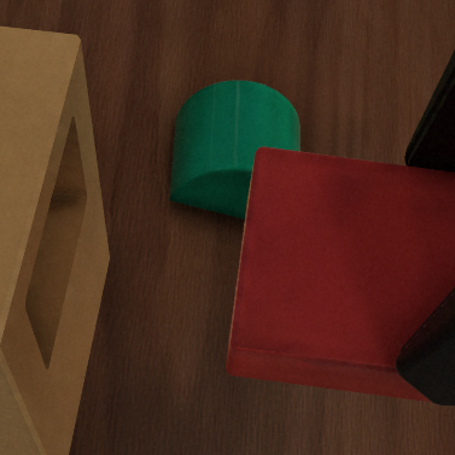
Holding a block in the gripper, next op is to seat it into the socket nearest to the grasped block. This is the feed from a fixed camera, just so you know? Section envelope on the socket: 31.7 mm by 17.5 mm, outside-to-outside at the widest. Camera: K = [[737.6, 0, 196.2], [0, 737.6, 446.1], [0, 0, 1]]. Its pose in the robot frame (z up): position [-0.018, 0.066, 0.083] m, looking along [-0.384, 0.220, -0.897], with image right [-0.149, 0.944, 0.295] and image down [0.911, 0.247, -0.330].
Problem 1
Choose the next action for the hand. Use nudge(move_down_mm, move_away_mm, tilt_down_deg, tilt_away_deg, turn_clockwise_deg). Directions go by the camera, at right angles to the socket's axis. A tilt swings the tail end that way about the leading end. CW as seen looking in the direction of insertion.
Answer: nudge(0.2, -0.5, -1, -2, 13)
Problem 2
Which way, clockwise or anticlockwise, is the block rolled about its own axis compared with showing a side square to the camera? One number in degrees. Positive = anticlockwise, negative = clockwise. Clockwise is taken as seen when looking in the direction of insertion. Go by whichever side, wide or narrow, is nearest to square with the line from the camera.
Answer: -24
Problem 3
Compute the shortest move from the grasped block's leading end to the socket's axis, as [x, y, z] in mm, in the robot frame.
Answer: [0.4, -0.1, 0.2]
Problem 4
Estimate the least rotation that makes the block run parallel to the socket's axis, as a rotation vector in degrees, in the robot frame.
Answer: [2, 0, 0]
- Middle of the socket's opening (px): (60, 244)
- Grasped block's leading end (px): (238, 264)
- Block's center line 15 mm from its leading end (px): (345, 278)
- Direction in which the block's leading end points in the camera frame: [-0.99, -0.13, -0.01]
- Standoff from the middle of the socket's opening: 25 mm
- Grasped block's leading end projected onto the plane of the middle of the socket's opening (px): (61, 242)
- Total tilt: 2°
